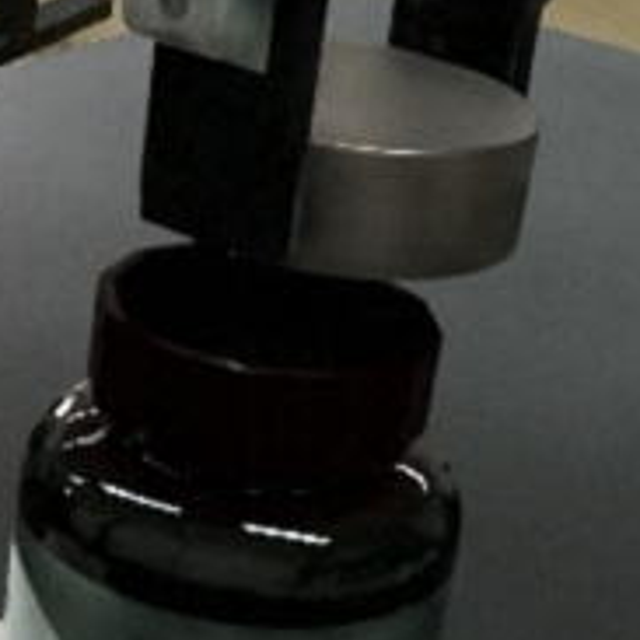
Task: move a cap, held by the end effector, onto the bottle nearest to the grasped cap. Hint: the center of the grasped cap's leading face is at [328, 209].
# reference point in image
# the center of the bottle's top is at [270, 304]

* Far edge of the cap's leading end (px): [335, 153]
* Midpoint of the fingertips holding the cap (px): [333, 219]
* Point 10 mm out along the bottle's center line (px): [280, 237]
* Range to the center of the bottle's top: 30.7 cm
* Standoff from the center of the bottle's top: 10.5 mm
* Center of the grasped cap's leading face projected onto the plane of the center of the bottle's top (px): [317, 277]
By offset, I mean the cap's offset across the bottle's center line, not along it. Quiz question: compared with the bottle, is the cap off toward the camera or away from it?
Away from it
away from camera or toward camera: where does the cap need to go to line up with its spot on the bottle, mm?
toward camera, 13.2 mm
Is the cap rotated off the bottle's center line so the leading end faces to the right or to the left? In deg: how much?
0°
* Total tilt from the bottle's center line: 1°
